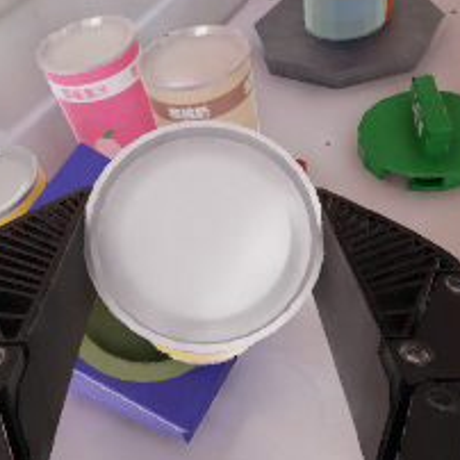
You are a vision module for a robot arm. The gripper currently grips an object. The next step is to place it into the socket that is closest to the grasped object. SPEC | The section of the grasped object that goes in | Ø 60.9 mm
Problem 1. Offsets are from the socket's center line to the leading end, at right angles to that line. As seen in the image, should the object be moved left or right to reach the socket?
Left
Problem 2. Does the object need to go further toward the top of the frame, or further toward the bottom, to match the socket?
Further toward the top
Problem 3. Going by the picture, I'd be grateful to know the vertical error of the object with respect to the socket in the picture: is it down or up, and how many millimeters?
Down, 2.5 mm
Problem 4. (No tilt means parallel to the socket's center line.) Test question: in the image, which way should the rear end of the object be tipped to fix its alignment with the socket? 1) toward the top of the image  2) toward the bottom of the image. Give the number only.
1
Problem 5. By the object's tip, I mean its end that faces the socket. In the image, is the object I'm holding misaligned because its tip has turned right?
Yes
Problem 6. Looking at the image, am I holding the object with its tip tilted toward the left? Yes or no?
No
